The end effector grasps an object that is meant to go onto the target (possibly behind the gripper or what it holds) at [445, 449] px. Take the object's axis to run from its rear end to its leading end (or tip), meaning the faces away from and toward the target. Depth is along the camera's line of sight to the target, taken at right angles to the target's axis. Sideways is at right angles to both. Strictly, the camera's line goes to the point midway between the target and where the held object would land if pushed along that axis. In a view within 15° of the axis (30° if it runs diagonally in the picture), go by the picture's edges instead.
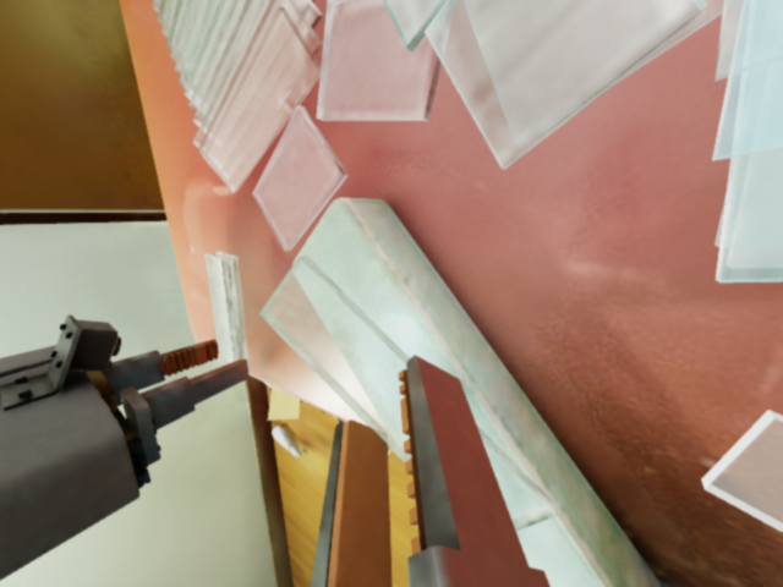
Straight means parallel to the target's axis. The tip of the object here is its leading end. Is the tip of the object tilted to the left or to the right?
The tip is tilted to the left.
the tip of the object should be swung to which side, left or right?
right
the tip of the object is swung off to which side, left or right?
left
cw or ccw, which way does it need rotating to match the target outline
cw
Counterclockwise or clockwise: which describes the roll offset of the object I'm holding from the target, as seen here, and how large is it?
Counterclockwise, 6°.
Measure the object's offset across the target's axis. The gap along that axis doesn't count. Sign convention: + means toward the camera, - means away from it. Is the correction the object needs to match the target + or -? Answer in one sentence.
The correction is -.
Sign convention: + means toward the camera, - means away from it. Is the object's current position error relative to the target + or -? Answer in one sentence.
The error is +.
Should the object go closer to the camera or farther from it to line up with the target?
Farther
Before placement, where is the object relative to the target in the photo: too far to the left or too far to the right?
It's too far to the left.
